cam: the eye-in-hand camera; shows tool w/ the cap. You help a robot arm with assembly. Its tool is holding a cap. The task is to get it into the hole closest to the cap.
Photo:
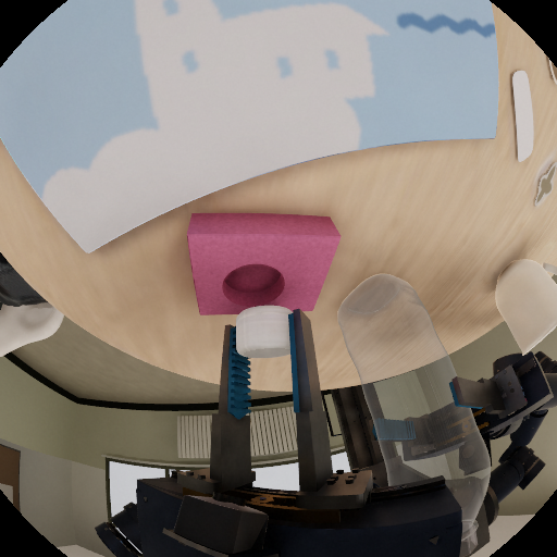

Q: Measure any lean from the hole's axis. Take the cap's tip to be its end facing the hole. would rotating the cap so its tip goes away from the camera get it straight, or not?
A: yes
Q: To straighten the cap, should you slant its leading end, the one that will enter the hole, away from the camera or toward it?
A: away
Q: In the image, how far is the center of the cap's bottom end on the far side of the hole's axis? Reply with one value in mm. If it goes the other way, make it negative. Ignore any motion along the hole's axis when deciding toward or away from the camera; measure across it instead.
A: 10.5
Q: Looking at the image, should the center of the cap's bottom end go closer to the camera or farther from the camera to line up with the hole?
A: closer
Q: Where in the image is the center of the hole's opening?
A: [253, 287]
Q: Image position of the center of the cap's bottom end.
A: [265, 315]
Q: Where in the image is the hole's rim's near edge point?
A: [250, 264]
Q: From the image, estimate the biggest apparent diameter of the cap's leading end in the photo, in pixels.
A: 57 px
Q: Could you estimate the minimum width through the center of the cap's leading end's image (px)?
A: 20 px
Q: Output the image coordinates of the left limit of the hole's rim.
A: [222, 291]
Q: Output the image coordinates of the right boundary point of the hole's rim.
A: [284, 283]
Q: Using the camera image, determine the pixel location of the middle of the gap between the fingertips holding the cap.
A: [266, 324]
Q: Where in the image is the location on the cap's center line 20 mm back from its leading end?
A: [267, 350]
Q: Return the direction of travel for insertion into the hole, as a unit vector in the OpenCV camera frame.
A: [-0.15, -0.72, 0.68]
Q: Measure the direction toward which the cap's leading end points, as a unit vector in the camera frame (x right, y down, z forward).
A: [-0.07, -0.87, 0.48]
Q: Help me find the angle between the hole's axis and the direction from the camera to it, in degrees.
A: 48.3°
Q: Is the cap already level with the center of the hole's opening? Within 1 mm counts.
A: no
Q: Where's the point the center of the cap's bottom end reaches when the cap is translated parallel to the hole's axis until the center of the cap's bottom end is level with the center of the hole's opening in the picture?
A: [263, 298]
